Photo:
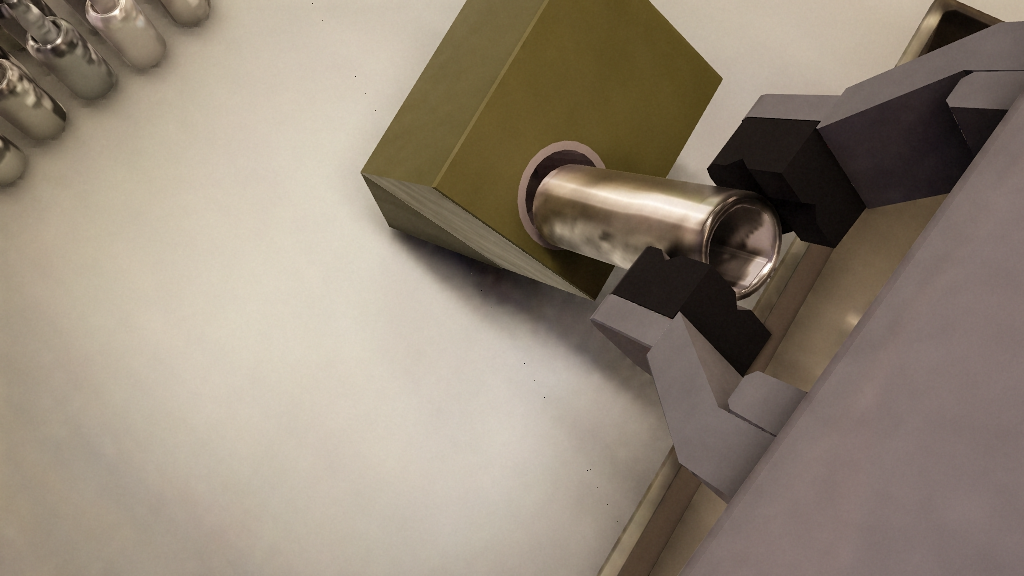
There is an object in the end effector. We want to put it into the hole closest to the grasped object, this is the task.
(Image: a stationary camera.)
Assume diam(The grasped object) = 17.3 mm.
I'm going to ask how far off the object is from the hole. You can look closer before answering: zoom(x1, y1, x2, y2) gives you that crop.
zoom(480, 0, 860, 380)
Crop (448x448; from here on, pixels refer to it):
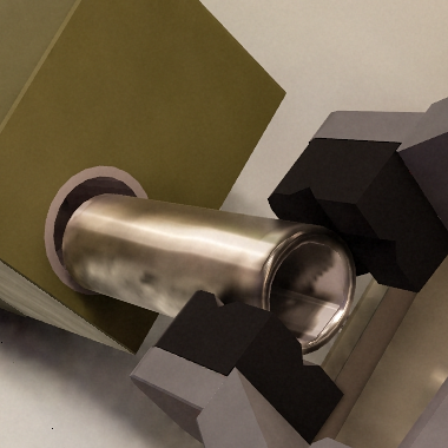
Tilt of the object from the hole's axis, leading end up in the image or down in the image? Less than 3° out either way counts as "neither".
neither
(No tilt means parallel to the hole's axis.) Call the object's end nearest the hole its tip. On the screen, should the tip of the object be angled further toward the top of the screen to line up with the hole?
No
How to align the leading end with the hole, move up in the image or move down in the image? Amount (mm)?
Up, 1.9 mm
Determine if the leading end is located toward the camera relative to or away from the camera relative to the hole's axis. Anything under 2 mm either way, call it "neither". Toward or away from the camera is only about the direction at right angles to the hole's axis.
neither
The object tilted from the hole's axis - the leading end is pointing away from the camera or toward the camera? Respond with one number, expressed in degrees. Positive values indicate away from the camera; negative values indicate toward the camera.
-0.6
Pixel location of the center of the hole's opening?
(100,231)
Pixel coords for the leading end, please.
(102,242)
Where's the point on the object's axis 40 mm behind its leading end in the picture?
(258,280)
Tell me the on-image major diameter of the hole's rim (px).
110 px
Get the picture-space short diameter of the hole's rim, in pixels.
91 px
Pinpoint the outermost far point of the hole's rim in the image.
(144,239)
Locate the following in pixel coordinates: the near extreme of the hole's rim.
(53,222)
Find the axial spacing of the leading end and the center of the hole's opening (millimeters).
1.8 mm
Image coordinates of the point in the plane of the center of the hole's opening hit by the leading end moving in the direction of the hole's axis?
(97,241)
